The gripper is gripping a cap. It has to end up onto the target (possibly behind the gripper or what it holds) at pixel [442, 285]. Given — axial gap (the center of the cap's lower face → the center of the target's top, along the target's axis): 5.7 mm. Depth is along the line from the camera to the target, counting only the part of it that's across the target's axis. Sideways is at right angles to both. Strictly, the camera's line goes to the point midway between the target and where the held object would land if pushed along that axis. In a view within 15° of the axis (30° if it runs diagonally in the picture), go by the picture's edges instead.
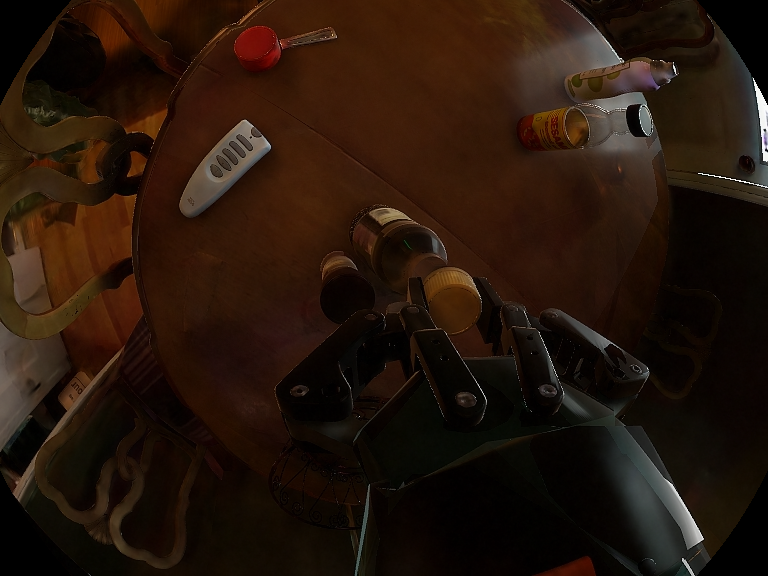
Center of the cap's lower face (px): (447, 293)
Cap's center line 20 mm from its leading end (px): (453, 312)
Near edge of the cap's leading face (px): (426, 275)
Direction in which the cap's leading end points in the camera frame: [0.04, -0.46, 0.89]
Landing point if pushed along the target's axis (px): (443, 290)
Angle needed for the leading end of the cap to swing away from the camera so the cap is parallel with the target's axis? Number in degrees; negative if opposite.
-6.9
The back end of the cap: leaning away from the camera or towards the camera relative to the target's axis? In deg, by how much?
Towards, 6.9 degrees
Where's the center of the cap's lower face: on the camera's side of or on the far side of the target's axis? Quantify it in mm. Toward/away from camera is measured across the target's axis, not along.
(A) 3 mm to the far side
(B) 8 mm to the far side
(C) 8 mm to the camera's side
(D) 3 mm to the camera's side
A
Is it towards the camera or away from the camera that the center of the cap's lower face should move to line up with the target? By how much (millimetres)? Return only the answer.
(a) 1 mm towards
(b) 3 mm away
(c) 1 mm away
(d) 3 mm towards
d
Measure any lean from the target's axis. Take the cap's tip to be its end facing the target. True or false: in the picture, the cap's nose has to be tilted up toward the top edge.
False
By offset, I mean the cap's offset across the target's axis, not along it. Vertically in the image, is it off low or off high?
Low
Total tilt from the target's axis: 17.1 degrees
